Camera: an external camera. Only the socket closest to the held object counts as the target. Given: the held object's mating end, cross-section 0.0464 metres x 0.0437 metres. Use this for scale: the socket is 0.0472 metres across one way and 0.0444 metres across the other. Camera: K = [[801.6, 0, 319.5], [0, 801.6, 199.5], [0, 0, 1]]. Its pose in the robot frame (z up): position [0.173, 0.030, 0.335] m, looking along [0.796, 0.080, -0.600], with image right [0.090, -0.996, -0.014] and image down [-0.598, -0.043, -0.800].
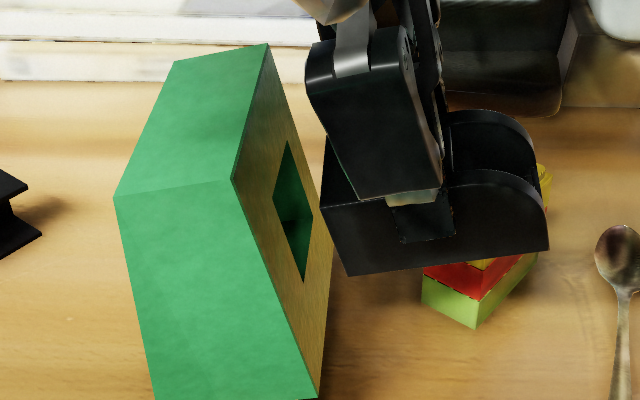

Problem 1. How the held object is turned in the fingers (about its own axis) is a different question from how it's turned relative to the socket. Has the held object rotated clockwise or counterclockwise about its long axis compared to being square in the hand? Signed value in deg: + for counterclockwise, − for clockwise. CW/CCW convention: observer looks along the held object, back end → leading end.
9
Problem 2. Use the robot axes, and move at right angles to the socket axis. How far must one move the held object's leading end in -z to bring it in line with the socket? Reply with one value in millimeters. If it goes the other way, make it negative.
-0.2
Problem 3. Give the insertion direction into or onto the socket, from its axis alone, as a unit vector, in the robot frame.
[0.00, 0.97, -0.23]
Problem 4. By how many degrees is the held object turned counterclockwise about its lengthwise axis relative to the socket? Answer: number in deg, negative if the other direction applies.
10
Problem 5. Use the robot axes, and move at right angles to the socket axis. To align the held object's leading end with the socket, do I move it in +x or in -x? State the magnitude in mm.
+x, 0.6 mm
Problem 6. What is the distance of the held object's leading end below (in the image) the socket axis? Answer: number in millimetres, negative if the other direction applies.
0.6
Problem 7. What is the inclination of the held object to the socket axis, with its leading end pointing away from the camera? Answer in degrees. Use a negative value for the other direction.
1
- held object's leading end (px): [335, 204]
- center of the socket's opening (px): [294, 208]
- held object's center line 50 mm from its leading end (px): [456, 187]
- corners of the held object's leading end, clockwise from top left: [324, 129], [349, 199], [346, 278], [318, 209]
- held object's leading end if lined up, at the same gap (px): [335, 202]
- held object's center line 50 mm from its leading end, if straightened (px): [456, 186]
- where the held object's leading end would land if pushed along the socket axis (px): [294, 210]
